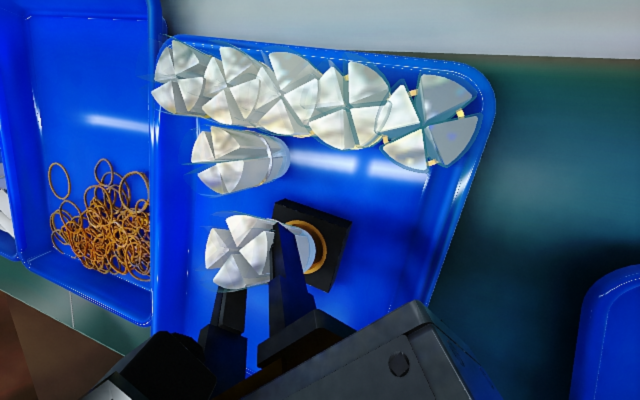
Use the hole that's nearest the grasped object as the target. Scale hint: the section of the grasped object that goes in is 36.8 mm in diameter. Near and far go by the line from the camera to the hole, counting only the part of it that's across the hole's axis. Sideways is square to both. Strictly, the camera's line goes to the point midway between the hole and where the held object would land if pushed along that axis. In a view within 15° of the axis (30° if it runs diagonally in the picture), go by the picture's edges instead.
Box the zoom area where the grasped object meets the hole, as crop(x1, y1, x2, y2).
crop(150, 160, 380, 390)
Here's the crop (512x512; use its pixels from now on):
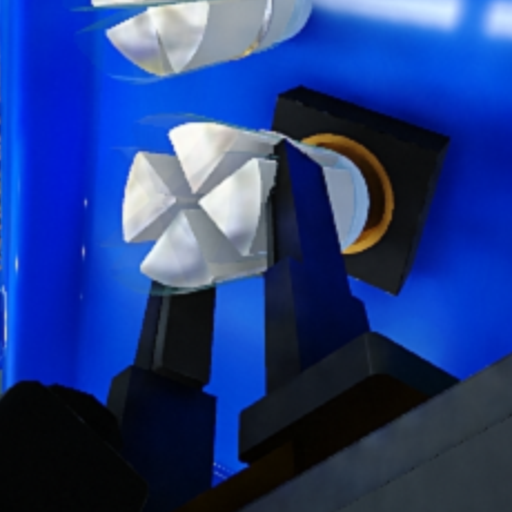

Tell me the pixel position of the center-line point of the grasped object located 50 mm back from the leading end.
x=233, y=201

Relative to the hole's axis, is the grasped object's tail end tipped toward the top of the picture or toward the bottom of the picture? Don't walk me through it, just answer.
up

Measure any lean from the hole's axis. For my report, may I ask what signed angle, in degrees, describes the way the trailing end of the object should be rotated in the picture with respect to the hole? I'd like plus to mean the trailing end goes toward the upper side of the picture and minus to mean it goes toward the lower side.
-19.6°

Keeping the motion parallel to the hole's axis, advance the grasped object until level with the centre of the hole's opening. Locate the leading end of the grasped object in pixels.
x=332, y=194

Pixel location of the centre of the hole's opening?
x=333, y=195

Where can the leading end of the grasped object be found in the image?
x=323, y=202

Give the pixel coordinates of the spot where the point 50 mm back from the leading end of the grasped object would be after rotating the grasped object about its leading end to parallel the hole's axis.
x=246, y=272

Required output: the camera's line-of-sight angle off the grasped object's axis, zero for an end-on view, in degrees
29.5°

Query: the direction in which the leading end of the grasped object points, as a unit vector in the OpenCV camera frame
[0.41, 0.19, 0.89]

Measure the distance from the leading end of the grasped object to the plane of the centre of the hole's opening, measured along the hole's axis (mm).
7.7 mm

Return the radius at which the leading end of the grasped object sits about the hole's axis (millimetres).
0.4 mm
